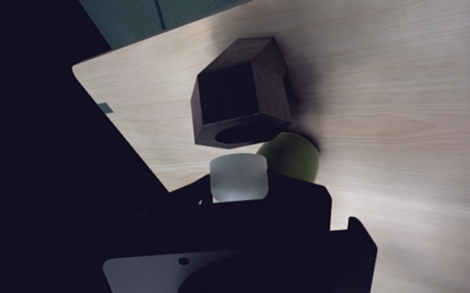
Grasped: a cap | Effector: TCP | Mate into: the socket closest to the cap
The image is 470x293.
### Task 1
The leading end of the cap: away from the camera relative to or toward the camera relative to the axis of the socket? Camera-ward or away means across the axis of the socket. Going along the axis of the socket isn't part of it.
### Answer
toward

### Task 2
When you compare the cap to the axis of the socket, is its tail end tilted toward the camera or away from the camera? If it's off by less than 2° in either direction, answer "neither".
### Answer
toward

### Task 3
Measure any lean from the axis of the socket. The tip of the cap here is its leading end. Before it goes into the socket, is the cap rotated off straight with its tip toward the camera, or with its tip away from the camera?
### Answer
It's rotated with its tip away from the camera.

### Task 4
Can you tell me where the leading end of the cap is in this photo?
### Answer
(237, 162)

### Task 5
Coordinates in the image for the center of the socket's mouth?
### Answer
(241, 134)

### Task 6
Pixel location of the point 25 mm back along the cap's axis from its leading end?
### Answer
(240, 194)

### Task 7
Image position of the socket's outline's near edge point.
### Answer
(240, 125)

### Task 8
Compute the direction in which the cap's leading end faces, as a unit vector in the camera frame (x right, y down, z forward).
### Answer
[-0.06, -0.93, 0.36]

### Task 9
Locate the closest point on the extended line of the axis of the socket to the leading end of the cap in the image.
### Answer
(246, 163)

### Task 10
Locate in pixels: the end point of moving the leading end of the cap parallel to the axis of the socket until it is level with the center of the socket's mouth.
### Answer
(233, 132)
